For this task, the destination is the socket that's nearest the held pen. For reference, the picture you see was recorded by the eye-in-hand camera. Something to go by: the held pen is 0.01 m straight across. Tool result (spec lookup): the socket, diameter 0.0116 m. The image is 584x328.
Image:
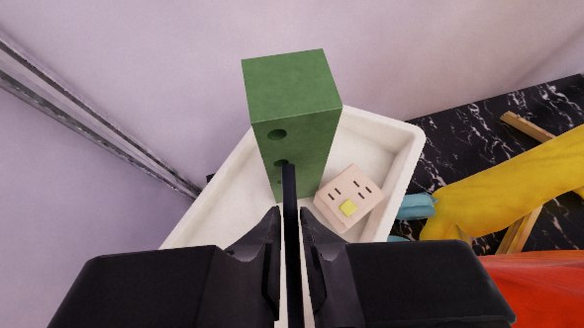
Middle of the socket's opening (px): [281, 163]
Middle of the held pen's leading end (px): [288, 165]
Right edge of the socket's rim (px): [288, 161]
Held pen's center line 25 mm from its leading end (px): [289, 200]
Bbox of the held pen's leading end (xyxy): [281, 163, 295, 168]
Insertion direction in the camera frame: [-0.21, -0.91, 0.36]
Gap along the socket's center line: 4 mm
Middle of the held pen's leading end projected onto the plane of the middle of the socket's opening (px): [286, 160]
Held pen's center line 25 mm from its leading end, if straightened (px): [295, 198]

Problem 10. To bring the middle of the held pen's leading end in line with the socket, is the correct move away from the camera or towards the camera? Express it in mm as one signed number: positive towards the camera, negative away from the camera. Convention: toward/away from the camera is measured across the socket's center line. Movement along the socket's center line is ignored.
-2

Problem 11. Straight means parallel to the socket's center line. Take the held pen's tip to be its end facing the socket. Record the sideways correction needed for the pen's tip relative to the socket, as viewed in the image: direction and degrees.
Left, 9°

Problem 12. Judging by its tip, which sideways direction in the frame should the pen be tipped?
Left

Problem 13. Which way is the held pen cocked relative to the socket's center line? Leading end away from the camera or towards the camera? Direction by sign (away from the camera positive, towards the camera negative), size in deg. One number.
-5

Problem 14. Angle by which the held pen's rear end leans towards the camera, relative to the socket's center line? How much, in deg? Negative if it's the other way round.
-5
